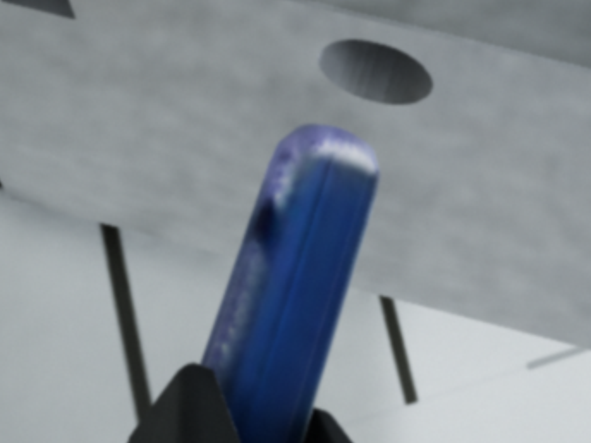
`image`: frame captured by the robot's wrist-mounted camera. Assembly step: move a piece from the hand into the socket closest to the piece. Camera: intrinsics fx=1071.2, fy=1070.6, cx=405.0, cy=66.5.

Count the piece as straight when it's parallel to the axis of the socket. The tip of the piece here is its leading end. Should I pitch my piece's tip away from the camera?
Yes.
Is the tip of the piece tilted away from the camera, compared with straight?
No
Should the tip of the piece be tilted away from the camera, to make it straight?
Yes
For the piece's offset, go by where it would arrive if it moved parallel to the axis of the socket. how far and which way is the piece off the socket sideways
2.5 mm left
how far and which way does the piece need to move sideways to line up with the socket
2.5 mm right
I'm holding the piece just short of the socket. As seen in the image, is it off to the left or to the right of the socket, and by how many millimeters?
To the left, 2.5 mm
